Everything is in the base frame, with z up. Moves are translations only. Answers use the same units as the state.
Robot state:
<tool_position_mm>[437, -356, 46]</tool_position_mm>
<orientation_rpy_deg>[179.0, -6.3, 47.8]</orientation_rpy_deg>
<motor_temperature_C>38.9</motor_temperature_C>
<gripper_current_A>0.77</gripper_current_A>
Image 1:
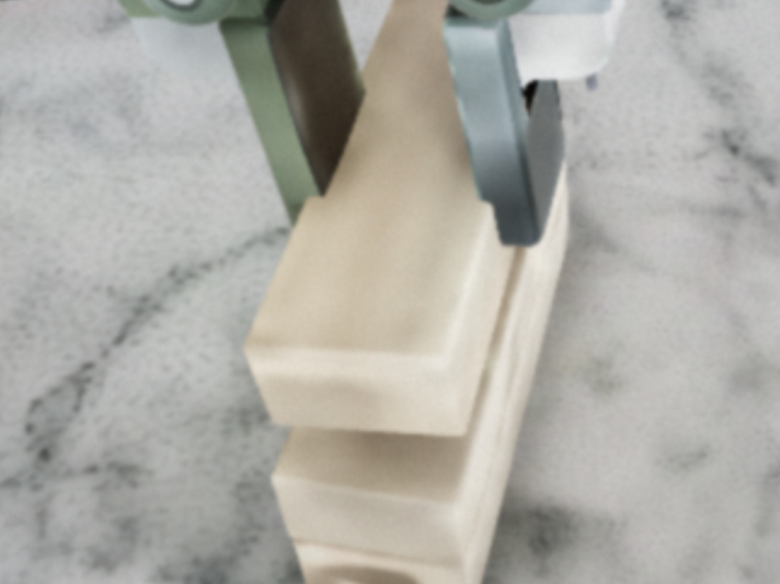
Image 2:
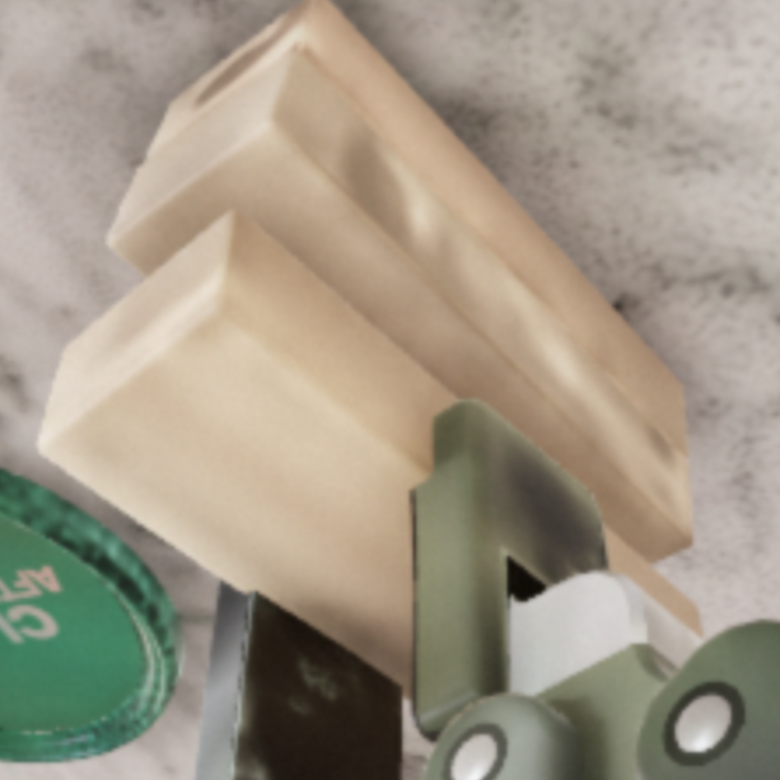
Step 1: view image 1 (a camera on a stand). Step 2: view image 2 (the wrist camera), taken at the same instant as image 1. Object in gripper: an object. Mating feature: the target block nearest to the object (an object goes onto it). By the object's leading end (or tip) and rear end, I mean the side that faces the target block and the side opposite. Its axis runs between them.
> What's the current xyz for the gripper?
[437, -356, 46]
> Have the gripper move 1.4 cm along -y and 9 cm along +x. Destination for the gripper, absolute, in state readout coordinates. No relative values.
[527, -370, 46]
